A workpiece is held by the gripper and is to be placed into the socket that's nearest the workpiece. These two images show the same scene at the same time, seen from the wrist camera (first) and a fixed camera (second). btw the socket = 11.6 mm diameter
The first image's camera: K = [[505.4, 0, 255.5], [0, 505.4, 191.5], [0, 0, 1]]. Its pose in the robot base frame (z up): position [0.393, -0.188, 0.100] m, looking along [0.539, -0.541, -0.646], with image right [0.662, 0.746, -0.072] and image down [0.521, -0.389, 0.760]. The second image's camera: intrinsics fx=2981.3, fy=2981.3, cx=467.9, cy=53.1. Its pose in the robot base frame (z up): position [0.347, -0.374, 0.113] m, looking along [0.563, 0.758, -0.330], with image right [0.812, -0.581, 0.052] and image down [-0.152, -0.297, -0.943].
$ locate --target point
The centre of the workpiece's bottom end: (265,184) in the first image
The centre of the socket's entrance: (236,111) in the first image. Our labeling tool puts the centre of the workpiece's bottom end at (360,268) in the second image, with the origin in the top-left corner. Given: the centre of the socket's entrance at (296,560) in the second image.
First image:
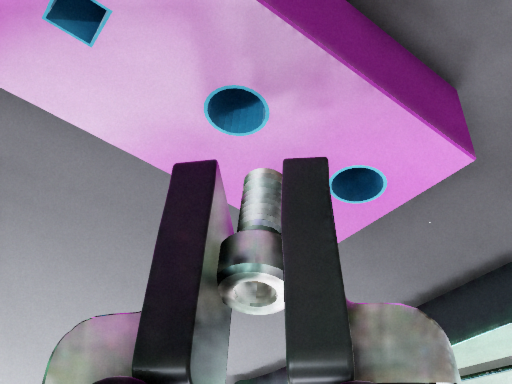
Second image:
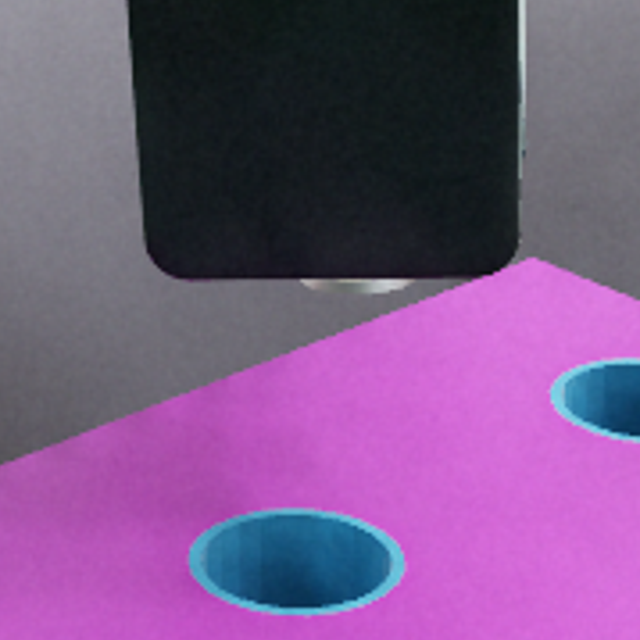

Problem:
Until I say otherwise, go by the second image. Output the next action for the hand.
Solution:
Swing the workpiece's back end 5 degrees to the right, pivoting on its leading end. Shift the workpiece 0.0032 m to the left and 0.0065 m nearer to the camera. Then push it straight in.
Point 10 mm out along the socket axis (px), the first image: (231,147)
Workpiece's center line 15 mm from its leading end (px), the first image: (259,249)
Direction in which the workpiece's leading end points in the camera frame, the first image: [0.08, -0.71, 0.70]
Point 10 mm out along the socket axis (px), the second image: (302,412)
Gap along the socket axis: 0.0167 m
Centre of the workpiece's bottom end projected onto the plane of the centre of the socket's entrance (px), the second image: (349,511)
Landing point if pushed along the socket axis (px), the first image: (270,122)
